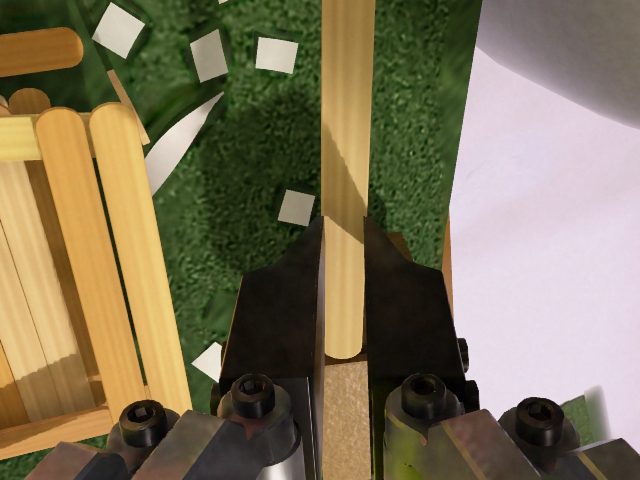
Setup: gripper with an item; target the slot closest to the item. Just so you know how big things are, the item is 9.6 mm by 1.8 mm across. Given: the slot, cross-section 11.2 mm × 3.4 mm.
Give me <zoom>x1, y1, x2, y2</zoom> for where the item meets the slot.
<zoom>230, 230, 450, 450</zoom>
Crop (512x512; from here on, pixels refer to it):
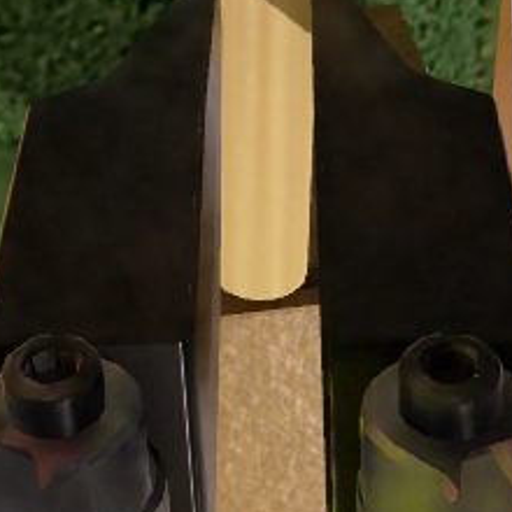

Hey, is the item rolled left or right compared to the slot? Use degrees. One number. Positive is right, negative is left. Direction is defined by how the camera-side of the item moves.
-9

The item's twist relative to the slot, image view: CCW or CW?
CW

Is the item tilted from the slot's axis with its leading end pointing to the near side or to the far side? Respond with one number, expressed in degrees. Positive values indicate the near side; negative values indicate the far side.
-2

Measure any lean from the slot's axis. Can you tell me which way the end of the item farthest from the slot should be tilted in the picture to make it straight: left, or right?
Left
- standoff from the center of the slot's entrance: 2 mm
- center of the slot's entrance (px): (284, 281)

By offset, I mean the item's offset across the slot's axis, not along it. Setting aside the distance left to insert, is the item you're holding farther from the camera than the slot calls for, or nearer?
Nearer

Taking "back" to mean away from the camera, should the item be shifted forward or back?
back
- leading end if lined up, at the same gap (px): (283, 266)
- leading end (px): (258, 295)

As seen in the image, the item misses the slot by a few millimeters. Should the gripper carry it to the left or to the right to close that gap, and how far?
To the right, 3 mm

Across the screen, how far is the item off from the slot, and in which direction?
3 mm to the left
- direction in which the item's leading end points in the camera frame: [0.00, 0.87, 0.49]
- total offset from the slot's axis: 5 mm
